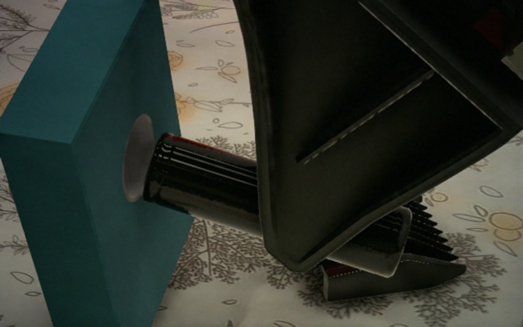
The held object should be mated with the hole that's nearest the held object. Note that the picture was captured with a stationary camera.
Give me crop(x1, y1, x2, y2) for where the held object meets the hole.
crop(50, 70, 280, 300)
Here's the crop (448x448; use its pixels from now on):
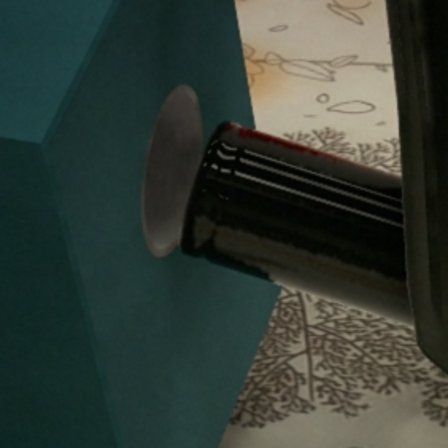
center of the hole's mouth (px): [172, 171]
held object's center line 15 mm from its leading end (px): [306, 219]
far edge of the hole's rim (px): [197, 175]
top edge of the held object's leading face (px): [219, 118]
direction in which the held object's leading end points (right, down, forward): [-0.95, -0.30, 0.02]
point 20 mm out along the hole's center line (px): [318, 194]
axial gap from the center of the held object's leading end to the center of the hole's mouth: 3 mm
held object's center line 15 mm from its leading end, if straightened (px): [306, 202]
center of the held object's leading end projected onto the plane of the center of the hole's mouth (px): [174, 181]
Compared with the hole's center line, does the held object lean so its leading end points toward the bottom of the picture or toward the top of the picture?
up
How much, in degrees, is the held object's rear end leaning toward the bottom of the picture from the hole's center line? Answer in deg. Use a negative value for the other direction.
+8.7
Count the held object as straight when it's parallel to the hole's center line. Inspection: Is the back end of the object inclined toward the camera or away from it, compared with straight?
The back end is inclined 12.6° away from the camera.
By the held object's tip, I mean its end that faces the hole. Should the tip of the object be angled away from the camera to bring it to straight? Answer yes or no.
yes
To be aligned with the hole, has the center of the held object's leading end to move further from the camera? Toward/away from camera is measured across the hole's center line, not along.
no
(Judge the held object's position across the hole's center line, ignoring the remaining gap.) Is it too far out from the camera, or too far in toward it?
Too far out from the camera, 1 mm.
